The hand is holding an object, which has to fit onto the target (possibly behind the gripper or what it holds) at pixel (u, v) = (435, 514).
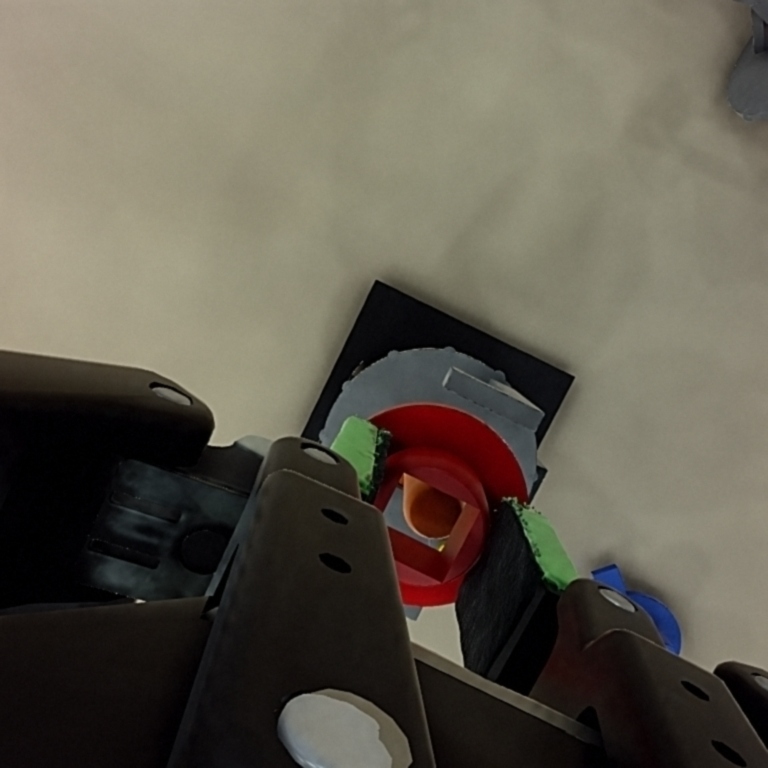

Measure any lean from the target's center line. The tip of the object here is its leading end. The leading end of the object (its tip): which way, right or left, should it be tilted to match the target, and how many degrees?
Left, 2°

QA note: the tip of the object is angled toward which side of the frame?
Right

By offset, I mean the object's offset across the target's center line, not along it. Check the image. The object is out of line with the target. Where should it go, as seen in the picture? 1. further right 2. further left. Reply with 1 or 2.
1

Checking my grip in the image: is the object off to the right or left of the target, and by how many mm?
Left, 2 mm

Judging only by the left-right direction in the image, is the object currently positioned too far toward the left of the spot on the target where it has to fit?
Yes

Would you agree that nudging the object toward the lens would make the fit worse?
Yes

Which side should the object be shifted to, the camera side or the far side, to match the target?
The far side, 6 mm.
